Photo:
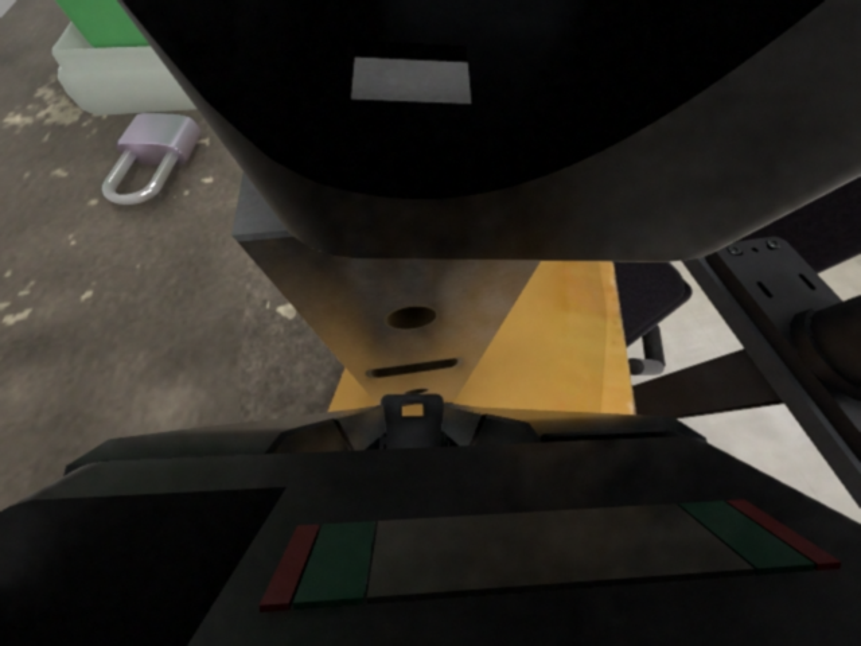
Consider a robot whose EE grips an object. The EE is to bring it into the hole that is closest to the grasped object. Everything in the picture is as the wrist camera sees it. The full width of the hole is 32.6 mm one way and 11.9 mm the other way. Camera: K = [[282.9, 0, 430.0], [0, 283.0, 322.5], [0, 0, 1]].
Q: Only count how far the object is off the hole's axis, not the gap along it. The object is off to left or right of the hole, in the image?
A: Left
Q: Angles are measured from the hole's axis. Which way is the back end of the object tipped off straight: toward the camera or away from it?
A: The back end is tipped away from the camera.
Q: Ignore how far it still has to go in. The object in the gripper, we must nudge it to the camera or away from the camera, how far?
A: To the camera, 7.9 mm.
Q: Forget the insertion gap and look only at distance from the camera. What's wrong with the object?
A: Too far from the camera.
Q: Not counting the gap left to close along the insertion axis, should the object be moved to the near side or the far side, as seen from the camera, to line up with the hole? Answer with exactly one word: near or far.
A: near
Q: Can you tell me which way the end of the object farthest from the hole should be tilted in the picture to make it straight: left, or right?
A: Right
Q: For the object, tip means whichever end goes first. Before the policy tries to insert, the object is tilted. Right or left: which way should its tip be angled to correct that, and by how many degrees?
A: Left, 6.1 degrees
